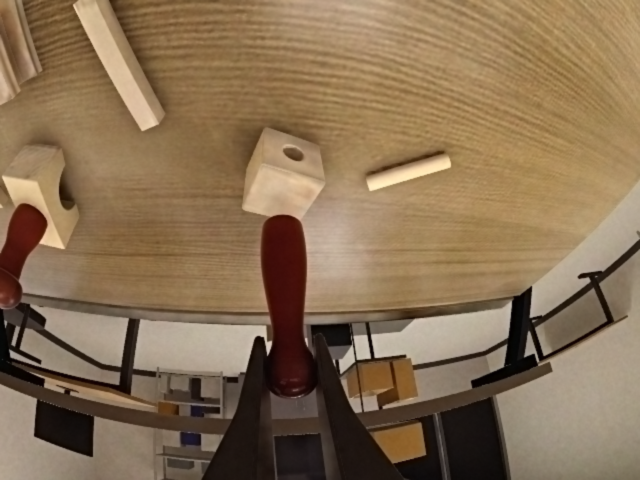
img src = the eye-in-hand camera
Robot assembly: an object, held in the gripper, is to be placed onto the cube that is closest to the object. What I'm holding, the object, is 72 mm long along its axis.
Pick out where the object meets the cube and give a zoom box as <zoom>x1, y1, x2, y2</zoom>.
<zoom>110, 130, 400, 420</zoom>
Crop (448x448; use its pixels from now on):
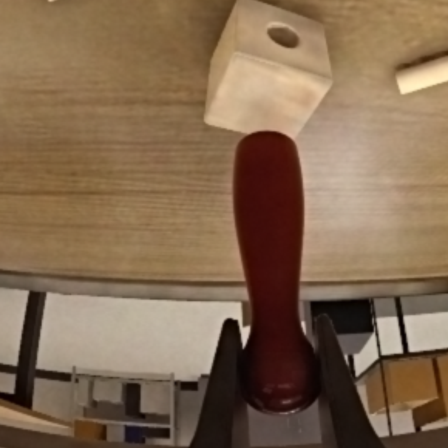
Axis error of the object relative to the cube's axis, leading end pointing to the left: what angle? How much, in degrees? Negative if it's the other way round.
1
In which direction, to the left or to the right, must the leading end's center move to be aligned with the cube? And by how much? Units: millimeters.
0 mm
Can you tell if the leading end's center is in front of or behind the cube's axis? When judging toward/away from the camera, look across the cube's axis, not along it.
Behind
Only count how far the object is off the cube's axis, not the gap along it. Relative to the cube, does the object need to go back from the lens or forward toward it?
Forward toward the lens, 8 mm.
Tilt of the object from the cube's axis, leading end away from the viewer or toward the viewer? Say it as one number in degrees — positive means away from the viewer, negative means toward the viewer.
1
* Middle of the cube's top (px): [265, 104]
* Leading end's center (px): [266, 150]
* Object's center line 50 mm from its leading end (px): [274, 321]
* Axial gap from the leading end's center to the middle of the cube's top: 10 mm
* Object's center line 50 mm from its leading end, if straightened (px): [271, 322]
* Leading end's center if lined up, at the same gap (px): [266, 132]
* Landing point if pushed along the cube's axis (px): [265, 122]
